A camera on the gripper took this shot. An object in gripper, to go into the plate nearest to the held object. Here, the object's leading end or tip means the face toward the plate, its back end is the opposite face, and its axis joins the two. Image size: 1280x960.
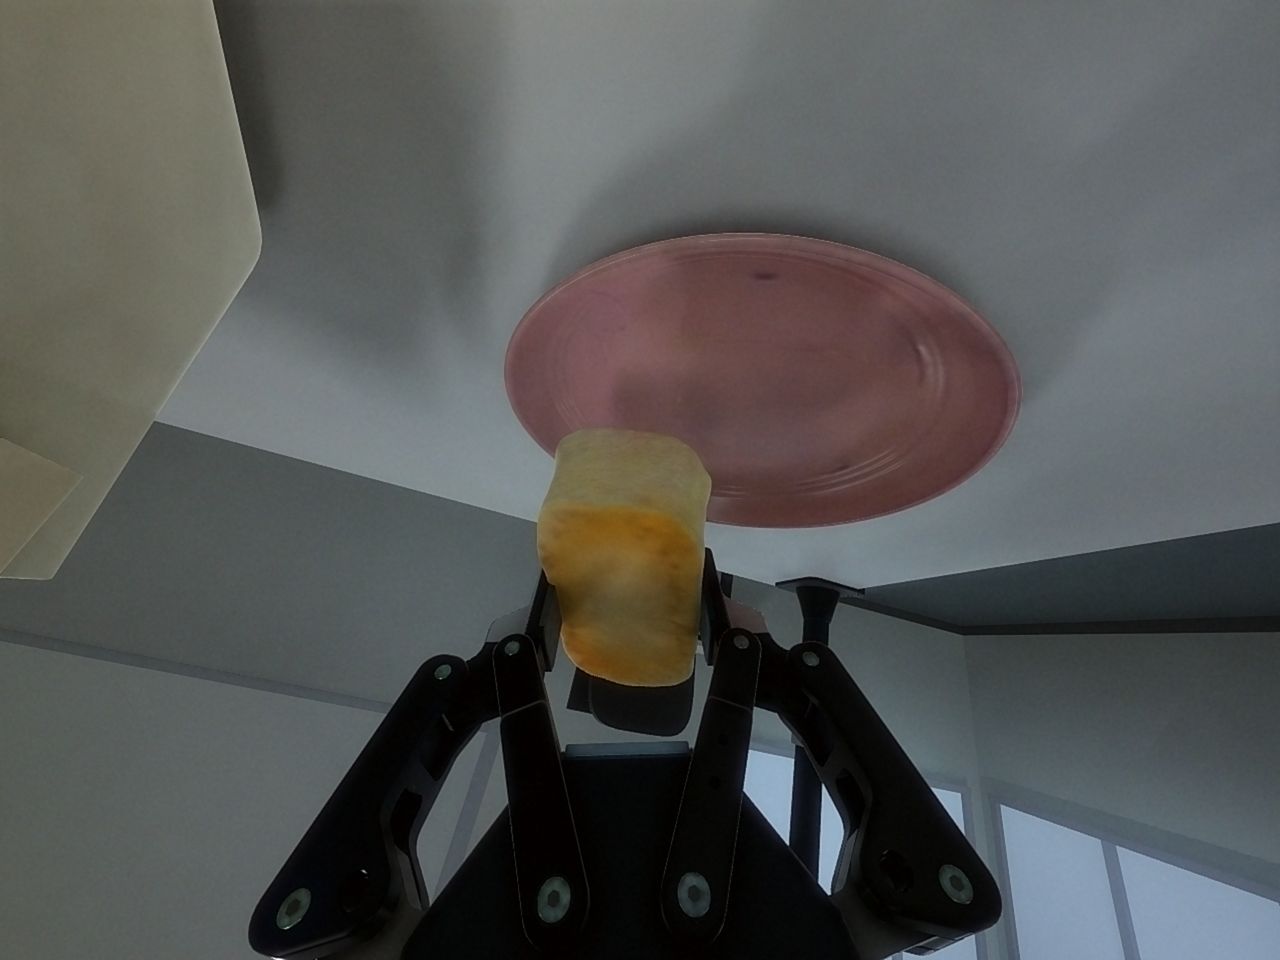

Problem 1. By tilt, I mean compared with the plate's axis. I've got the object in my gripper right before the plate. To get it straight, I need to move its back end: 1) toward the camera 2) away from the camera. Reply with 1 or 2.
2

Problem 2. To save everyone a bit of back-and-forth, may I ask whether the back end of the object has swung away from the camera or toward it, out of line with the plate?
Toward

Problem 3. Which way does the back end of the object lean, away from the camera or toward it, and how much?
Toward the camera, 27 degrees.

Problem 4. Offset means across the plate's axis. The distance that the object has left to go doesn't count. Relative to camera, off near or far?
Far

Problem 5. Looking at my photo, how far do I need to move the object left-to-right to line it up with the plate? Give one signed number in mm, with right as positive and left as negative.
+31.0 mm
